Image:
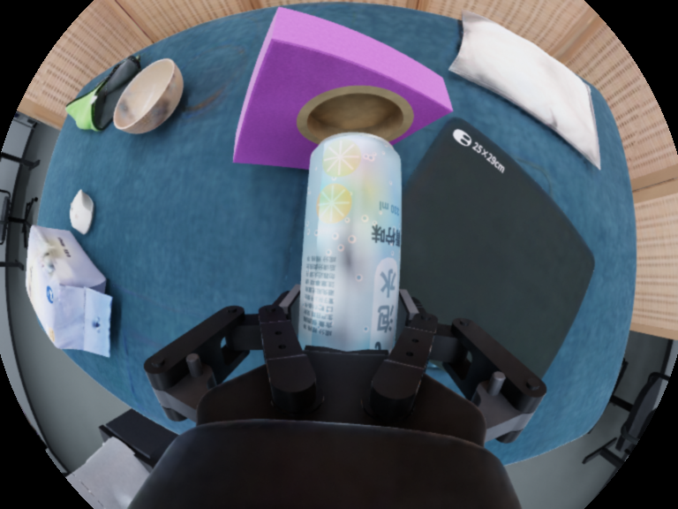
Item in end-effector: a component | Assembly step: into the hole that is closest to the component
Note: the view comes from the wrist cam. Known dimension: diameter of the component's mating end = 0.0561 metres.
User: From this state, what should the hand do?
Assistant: Swing the component's tail end 6 degrees right, pivoting on its leading end. Move the component 4 mm closer to the camera. Then guide it straight in.
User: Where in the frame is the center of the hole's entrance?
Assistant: (355, 123)
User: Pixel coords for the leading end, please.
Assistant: (355, 151)
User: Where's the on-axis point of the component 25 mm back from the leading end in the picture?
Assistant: (354, 188)
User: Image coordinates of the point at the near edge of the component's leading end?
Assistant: (354, 131)
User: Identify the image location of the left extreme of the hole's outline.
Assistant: (307, 127)
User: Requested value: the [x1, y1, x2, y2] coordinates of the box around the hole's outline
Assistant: [307, 93, 403, 145]
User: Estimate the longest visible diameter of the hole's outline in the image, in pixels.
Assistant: 97
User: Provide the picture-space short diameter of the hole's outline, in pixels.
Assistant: 51
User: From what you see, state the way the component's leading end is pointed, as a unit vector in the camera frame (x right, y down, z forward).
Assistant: [0.06, -1.00, 0.06]
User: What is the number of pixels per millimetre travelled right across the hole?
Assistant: 1.6
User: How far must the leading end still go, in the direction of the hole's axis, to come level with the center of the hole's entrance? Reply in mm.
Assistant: 19 mm
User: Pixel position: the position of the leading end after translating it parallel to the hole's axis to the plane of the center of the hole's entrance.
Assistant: (353, 126)
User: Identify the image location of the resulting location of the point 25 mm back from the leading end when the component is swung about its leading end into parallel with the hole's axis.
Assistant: (358, 189)
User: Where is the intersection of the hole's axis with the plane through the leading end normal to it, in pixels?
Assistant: (357, 148)
